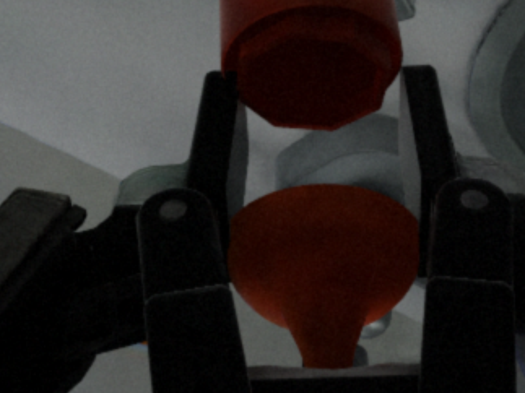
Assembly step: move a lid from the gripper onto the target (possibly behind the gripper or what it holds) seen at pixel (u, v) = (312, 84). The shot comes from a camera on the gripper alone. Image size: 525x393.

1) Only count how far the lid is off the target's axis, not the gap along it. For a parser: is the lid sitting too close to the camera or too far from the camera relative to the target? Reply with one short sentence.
It is too far from the camera.
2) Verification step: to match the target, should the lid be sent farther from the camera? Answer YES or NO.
NO
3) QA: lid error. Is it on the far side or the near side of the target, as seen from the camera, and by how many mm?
Far side, 11 mm
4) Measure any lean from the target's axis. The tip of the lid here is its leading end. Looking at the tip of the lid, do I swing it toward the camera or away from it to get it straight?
Toward
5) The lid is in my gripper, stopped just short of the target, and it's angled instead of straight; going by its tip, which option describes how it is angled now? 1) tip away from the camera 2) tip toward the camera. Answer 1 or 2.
1
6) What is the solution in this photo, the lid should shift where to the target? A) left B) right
A
